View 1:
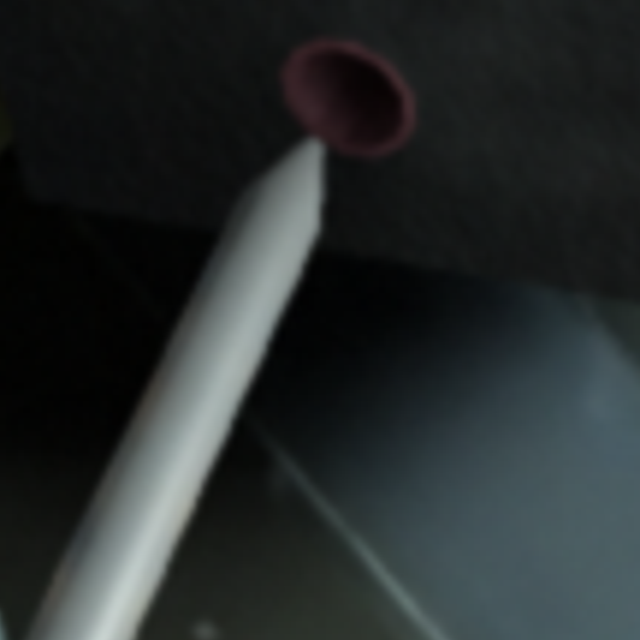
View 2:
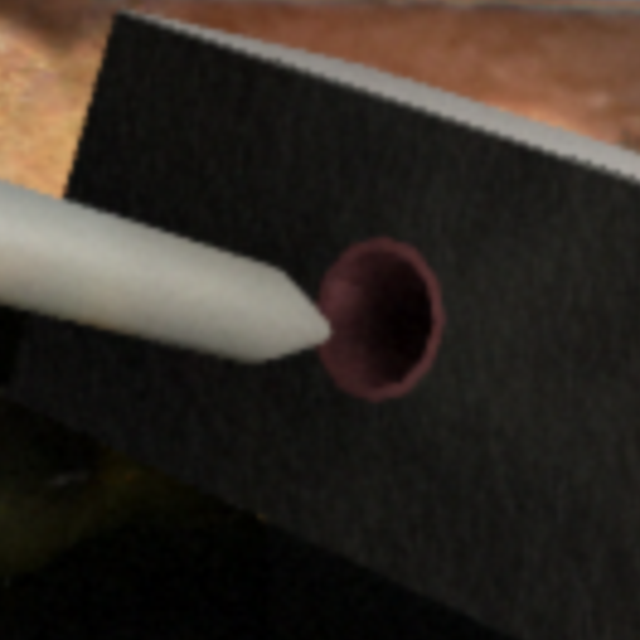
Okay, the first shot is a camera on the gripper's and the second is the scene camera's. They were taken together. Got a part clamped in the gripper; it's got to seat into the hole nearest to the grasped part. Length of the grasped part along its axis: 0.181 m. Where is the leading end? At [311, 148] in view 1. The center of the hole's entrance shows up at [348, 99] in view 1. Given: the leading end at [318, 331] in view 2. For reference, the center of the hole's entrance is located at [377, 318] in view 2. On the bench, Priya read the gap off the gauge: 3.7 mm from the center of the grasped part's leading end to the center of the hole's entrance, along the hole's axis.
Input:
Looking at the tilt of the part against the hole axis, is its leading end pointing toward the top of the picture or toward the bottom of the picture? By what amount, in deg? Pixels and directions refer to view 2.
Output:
down, 5 degrees

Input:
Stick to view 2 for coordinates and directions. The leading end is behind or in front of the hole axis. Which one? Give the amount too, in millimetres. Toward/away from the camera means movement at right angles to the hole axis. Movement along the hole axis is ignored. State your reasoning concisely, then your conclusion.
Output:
View 2: leading end at [318, 331], hole at [377, 318]
View 1: leading end at [311, 148], hole at [348, 99]
Let g be the gap along the axis, d the offset away from view 2's camera, and s the offset downward in view 2
s ≈ 1.0 mm
In view 2 it looks 3.4 mm out along the axis: 0.6 g + 0.8 d = 3.4
In view 1 it looks -0.3 mm across the axis (right is positive): -0.7 d + 0.71 s = -0.3
Solving: g = 3.7 mm, d = 1.4 mm
Answer: behind, 1.4 mm

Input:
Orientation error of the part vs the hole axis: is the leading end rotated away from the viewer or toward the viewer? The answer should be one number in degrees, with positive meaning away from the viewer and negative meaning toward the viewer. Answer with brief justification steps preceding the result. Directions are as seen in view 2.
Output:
If it were straight, the part would be seen about 38° from end-on
It's seen about 27° from end-on
Its back end leans 38 - 27 = 11° toward the viewer, so its leading end points away from the viewer
Answer: 11
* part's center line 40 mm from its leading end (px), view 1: [128, 519]
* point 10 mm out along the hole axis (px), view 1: [284, 197]
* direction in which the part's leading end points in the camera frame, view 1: [0.39, -0.68, 0.62]
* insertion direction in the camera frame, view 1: [0.50, -0.74, 0.44]
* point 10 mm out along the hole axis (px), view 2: [270, 308]
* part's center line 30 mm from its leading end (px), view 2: [43, 248]
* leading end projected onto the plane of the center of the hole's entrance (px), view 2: [356, 334]
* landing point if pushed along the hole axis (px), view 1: [334, 112]

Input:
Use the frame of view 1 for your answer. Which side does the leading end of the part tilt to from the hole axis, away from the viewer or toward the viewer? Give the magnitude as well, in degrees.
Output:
away, 12 degrees

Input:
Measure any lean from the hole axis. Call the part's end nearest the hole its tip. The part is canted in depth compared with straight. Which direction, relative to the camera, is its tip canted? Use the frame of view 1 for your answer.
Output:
Away from the camera

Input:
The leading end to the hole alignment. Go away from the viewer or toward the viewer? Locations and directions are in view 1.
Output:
toward

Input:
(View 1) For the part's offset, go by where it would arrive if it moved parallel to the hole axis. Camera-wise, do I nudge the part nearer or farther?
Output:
nearer
